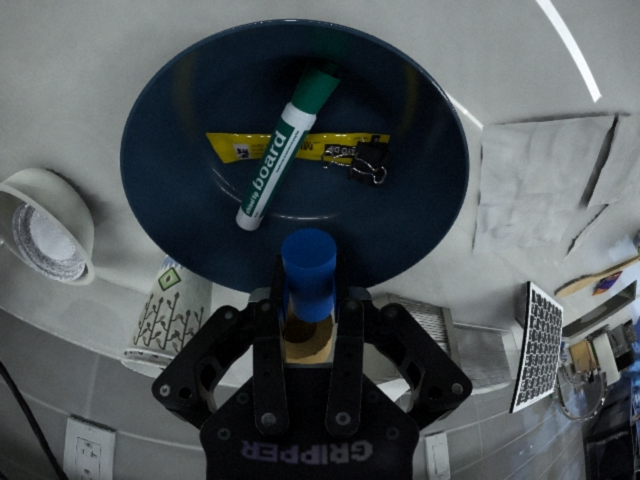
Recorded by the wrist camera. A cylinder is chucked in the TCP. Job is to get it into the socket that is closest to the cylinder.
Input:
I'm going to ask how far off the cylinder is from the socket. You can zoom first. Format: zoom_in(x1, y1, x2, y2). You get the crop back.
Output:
zoom_in(220, 220, 370, 370)
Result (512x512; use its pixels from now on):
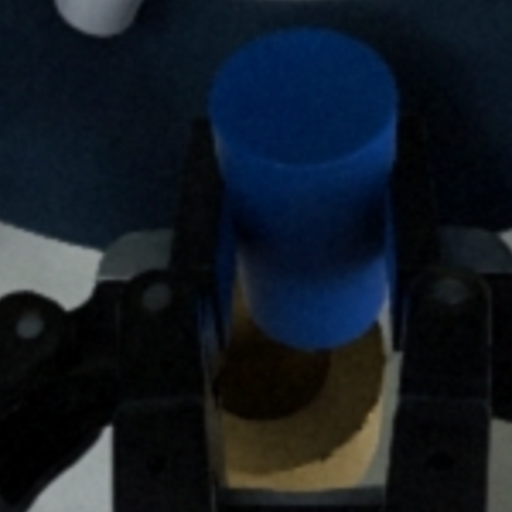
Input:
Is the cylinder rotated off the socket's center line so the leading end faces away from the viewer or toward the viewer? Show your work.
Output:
Leading end at (315, 286)
50 mm back along its center line: (304, 134)
If it were straight, that would be at (306, 152)
The difference has a component of 18.2 px away from the viewer
At about 5.06 px/mm, that's 18.2 / 5.06 = 3.6 mm
Its tail end leans asin(3.6 / 50) = 4° that way, so its leading end points toward the viewer
So: Toward
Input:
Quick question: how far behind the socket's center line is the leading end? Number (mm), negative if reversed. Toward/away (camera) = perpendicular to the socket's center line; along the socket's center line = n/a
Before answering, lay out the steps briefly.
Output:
Leading end at (315, 286), socket at (262, 357)
Gap along the axis ≈ 27.7 mm
Pushed straight in, it lands at (318, 338)
Its miss has a component of 11.7 px away from the viewer
Scale that way ≈ 3.96 px/mm
Offset = 11.7 / 3.96 = 3.0 mm
So: 3.0
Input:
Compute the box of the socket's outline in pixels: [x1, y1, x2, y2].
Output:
[194, 296, 330, 420]
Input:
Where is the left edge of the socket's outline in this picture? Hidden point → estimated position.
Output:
(195, 365)
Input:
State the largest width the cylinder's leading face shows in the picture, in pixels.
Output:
143 px
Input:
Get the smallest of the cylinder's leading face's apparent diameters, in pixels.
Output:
123 px
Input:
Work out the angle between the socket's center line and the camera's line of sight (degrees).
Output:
22°
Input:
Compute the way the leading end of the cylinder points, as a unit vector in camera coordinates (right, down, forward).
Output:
[0.01, 0.68, 0.73]
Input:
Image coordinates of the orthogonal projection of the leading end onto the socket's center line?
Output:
(252, 307)
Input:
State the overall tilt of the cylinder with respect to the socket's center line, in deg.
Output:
4°
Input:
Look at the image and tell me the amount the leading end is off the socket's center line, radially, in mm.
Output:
13.7 mm
